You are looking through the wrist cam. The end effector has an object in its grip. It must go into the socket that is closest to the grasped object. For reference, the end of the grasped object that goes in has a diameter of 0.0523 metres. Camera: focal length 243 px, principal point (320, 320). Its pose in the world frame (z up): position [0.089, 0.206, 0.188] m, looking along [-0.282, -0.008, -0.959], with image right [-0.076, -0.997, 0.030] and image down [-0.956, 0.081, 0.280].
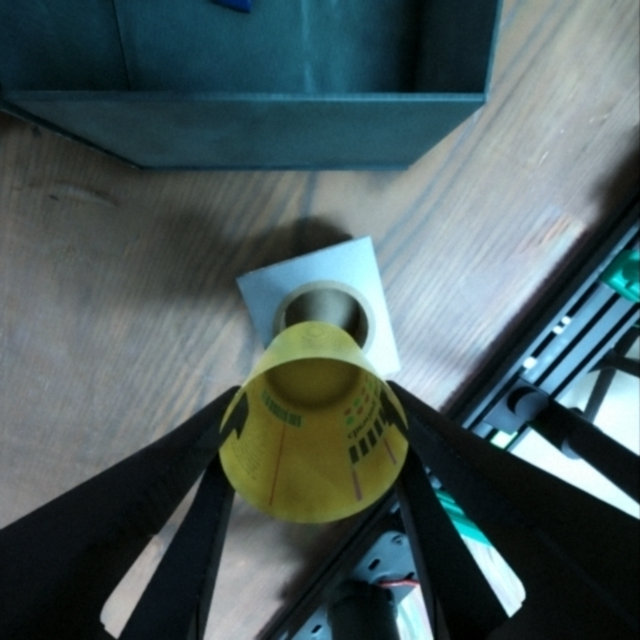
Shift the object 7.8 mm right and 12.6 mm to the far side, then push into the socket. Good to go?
Not yet. That move goes the wrong way. Tilt the object's back end 6° to the far side, pivoting on its leading end. Shift the object 7.8 mm right and 12.6 mm to the near side. Then push it straight in.

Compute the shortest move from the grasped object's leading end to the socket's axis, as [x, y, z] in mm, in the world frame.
[12.5, -8.0, 0.0]

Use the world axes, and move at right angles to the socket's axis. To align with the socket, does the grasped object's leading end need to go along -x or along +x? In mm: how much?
12.5 mm +x

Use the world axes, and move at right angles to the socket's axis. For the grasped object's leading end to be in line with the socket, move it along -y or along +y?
-y

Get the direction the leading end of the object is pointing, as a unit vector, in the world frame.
[-0.11, 0.01, -0.99]

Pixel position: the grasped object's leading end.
(313, 365)

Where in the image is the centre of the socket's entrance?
(324, 330)

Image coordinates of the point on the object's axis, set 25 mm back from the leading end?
(313, 385)

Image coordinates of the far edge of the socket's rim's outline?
(326, 370)

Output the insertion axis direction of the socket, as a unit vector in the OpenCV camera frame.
[-0.03, -0.28, 0.96]

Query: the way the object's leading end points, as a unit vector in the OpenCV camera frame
[-0.04, -0.17, 0.98]

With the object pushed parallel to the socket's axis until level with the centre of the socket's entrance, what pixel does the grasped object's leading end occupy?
(312, 350)

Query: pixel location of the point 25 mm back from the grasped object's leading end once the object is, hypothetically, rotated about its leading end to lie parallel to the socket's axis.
(313, 391)
